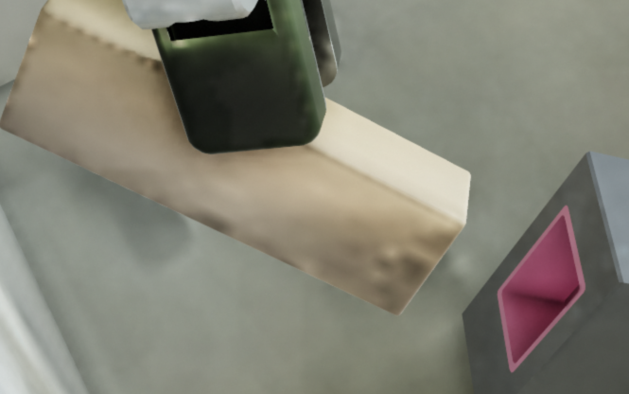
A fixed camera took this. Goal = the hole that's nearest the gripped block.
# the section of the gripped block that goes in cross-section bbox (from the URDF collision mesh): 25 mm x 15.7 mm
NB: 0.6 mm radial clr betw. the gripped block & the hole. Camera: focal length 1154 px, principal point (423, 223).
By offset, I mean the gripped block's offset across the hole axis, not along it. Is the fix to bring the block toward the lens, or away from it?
Away from the lens, 3.5 mm.
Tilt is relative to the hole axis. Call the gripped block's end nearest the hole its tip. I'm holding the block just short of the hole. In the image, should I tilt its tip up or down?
Up
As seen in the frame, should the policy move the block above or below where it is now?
Below
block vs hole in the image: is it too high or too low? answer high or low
high
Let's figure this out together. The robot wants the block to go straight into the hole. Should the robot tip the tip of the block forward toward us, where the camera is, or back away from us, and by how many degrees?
Back away from us, 8 degrees.
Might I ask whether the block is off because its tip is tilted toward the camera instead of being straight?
Yes
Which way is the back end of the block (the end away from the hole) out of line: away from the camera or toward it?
Away from the camera
